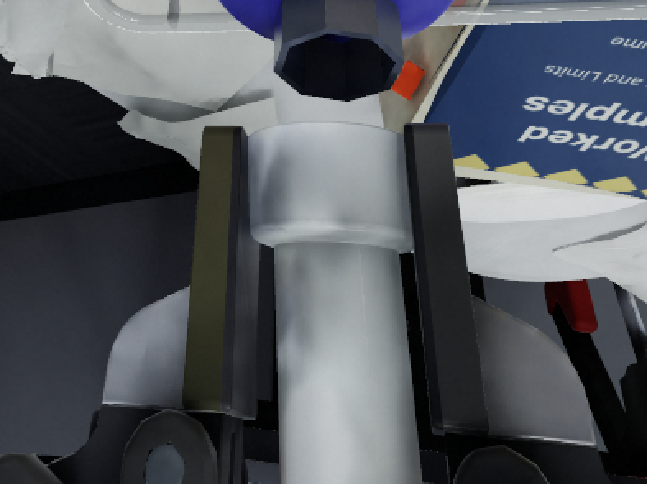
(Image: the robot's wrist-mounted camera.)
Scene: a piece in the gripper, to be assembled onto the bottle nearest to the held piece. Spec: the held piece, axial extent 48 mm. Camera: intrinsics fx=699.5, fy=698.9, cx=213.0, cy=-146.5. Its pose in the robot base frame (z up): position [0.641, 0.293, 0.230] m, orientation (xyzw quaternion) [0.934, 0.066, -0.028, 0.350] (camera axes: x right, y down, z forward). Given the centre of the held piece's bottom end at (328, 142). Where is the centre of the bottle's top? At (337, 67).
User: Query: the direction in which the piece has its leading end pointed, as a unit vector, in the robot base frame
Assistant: [-0.06, 0.22, -0.97]
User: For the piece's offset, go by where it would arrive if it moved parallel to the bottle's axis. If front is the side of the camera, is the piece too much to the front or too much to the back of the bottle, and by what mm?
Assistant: Too much to the back, 7.9 mm.
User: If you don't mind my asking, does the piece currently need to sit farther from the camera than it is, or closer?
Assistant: closer
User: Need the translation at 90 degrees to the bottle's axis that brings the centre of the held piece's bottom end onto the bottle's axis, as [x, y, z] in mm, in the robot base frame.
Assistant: [0.1, 8.1, 0.0]
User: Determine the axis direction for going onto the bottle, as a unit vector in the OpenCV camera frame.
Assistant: [0.10, -0.65, 0.75]
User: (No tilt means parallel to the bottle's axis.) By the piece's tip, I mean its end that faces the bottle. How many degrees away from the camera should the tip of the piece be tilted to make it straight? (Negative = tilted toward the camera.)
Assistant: 13°
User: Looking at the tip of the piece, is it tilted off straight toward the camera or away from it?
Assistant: Toward
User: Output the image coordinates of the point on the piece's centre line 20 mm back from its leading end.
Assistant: (332, 278)
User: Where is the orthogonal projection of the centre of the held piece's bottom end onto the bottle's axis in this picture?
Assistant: (339, 119)
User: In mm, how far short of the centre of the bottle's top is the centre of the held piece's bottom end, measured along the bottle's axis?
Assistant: 9.7 mm
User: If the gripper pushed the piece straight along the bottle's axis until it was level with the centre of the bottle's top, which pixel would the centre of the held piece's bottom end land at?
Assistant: (327, 91)
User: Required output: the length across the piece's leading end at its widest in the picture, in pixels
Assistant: 165
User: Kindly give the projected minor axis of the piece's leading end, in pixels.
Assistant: 42
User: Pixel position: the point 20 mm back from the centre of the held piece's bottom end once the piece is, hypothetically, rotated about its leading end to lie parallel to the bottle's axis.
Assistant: (331, 270)
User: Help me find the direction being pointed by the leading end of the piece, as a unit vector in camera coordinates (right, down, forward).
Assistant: [0.06, -0.81, 0.59]
